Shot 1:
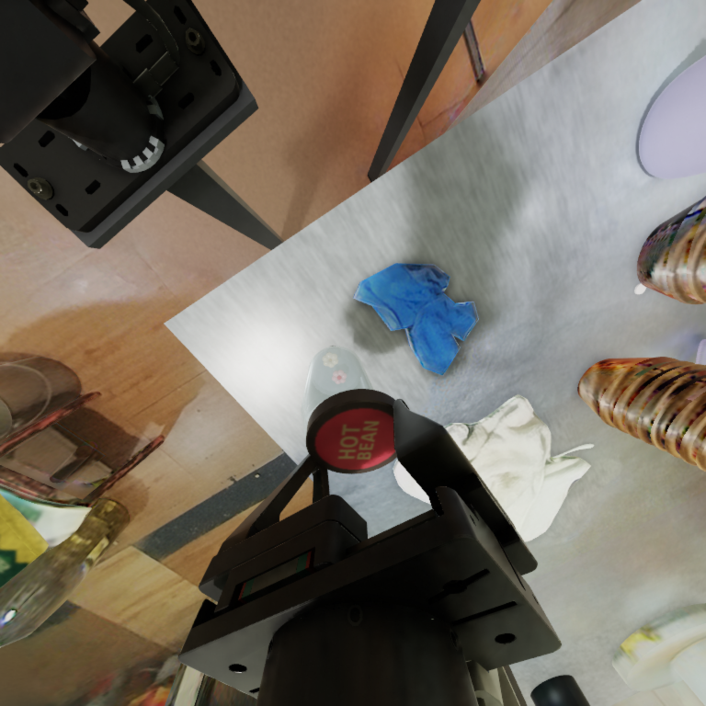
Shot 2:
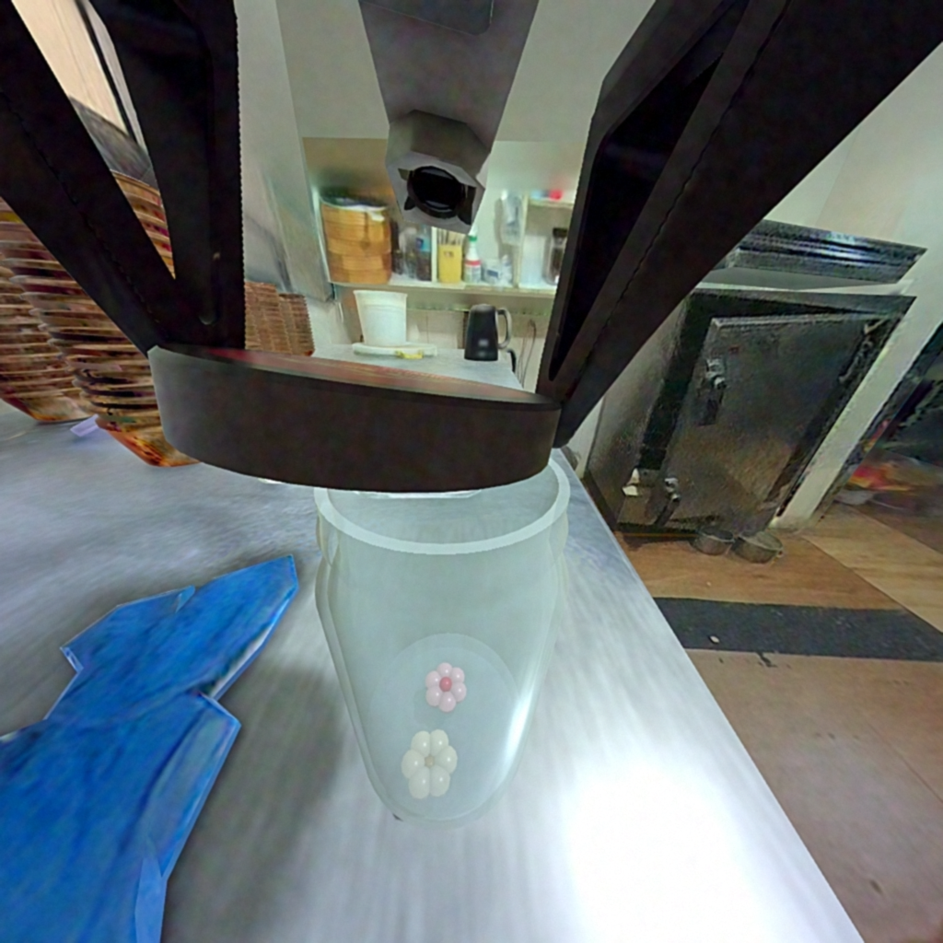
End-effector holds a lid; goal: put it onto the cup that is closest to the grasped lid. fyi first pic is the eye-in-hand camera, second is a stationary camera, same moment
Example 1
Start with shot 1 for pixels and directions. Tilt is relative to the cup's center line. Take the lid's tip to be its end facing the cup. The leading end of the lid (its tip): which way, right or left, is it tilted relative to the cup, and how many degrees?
Right, 2°

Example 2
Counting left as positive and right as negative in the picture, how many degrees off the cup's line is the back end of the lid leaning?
2°

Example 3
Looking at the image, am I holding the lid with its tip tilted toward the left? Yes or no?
No

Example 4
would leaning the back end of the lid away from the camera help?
no

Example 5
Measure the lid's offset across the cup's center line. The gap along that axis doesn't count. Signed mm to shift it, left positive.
10.7 mm

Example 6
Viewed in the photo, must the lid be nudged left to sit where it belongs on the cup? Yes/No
Yes

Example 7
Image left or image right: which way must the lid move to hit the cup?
Image left

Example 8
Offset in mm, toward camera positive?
7.4 mm

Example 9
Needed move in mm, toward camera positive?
-7.4 mm
